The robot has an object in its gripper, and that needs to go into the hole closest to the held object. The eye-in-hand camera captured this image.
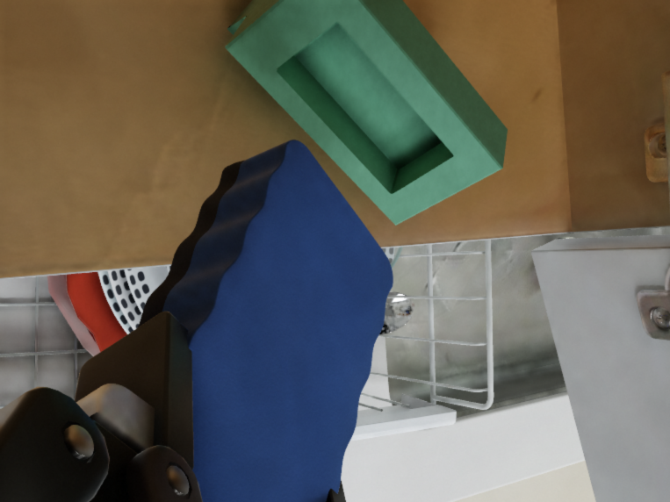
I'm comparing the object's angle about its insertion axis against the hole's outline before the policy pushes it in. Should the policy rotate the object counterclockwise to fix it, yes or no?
Yes.
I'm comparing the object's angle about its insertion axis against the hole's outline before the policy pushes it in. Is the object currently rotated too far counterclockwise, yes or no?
No.
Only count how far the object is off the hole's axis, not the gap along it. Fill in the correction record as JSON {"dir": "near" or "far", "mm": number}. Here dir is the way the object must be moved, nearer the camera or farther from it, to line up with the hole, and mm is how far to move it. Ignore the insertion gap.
{"dir": "near", "mm": 2.2}
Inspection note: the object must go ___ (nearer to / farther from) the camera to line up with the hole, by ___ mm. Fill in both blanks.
Nearer to, 2.2 mm
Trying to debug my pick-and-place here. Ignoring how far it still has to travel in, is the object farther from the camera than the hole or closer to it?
Farther
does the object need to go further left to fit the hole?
no
